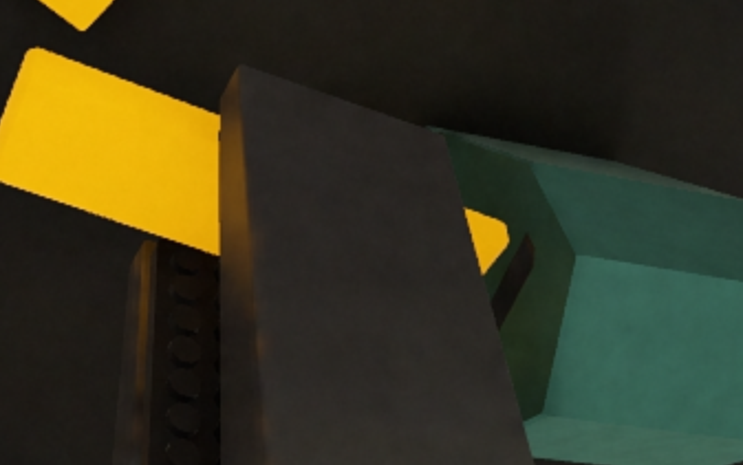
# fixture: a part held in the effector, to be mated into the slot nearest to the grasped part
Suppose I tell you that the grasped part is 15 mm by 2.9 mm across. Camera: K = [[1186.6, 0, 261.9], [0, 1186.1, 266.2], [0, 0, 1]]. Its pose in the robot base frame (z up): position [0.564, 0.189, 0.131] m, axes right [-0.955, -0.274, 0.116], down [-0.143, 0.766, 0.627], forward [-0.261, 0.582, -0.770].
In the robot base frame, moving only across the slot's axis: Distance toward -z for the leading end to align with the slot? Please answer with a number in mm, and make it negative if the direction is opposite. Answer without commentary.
-1.2
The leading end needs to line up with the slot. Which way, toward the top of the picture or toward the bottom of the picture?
Down
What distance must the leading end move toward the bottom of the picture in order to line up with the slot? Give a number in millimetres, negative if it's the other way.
+2.2
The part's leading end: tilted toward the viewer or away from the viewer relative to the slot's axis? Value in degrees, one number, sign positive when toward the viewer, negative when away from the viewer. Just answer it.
-1
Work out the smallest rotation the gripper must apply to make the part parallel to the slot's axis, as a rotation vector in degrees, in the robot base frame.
[0, -5, 9]
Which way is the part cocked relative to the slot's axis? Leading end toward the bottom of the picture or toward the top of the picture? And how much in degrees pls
Down, 10 degrees
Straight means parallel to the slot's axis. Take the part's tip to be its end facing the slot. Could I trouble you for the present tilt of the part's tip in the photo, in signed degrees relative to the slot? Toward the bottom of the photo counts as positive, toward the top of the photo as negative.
+10°
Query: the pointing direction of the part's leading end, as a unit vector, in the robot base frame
[-0.98, 0.15, 0.09]
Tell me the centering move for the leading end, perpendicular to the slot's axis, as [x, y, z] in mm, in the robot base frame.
[0.0, 1.9, 1.2]
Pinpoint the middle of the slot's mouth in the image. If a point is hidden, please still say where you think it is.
(499, 307)
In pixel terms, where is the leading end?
(473, 282)
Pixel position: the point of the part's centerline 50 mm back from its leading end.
(14, 118)
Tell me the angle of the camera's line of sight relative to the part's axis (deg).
64 degrees
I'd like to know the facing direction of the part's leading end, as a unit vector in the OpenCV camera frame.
[0.91, 0.31, 0.28]
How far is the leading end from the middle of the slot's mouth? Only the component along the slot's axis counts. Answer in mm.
3.5 mm
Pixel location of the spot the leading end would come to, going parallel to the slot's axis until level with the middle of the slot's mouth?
(503, 287)
